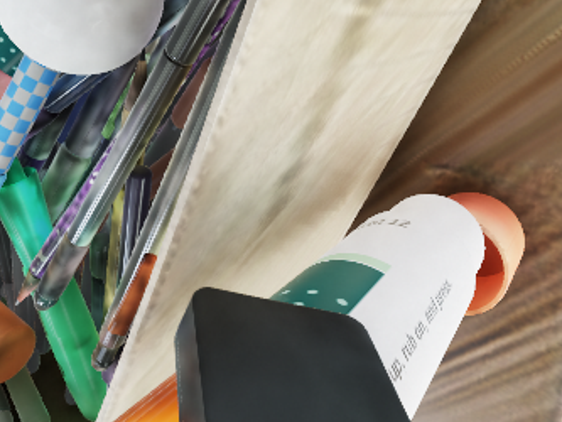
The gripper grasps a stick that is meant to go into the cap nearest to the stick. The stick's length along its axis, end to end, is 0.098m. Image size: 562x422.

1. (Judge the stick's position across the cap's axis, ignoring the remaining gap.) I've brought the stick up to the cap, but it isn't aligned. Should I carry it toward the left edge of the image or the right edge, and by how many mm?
The right edge, 4 mm
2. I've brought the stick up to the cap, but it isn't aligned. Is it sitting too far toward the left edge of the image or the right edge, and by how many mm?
The left edge, 4 mm
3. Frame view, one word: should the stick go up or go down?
down
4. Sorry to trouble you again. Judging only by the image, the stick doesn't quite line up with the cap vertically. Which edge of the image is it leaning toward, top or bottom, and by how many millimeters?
Top, 7 mm
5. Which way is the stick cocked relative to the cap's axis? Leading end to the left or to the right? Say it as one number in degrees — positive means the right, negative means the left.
-2
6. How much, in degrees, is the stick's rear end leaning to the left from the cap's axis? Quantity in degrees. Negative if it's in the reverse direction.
-2
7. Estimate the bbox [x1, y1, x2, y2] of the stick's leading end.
[383, 194, 484, 287]
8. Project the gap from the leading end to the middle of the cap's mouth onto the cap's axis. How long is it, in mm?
6 mm
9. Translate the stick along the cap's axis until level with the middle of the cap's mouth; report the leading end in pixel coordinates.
[438, 234]
